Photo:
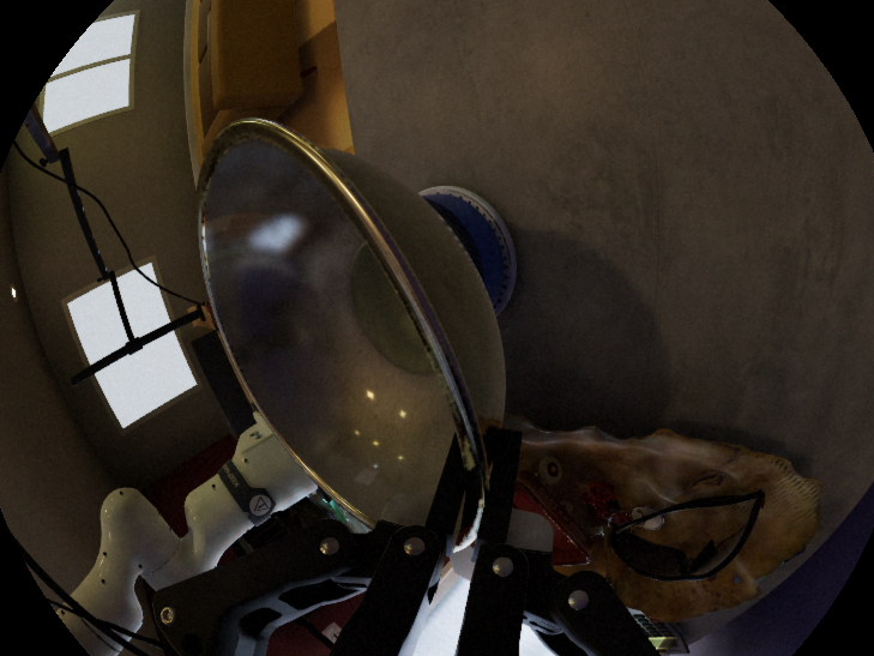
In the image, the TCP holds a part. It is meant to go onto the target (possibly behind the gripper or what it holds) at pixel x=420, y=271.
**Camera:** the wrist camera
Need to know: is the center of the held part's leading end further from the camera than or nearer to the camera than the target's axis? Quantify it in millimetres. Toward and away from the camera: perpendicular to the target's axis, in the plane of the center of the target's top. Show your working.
Leading end at (399, 309), target at (420, 271)
Gap along the axis ≈ 35.4 mm
Pushed straight on, it lands at (438, 289)
Its miss has a component of 9.1 px nearer to the camera
Scale that way ≈ 1.15 px/mm
Offset = 9.1 / 1.15 = 7.9 mm
Answer: nearer, 7.9 mm
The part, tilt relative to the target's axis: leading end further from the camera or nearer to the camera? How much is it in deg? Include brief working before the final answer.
Leading end at (399, 309)
50 mm back along its center line: (325, 350)
If it were straight, that would be at (324, 348)
The difference has a component of 0.2 px nearer to the camera
At about 0.89 px/mm, that's 0.2 / 0.89 = 0.2 mm
Its rear end leans asin(0.2 / 50) = 0° that way
Answer: 0 degrees
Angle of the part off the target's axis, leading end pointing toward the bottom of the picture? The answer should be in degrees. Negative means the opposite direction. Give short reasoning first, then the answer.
Leading end at (399, 309)
50 mm back along its center line: (325, 350)
If it were straight, that would be at (324, 348)
The difference has a component of 1.8 px toward the bottom of the picture
At about 2.17 px/mm, that's 1.8 / 2.17 = 0.8 mm
Its rear end leans asin(0.8 / 50) = 1° that way, so its leading end points toward the top of the picture
Answer: -1
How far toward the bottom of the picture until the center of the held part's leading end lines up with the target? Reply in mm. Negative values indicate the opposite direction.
-15.4
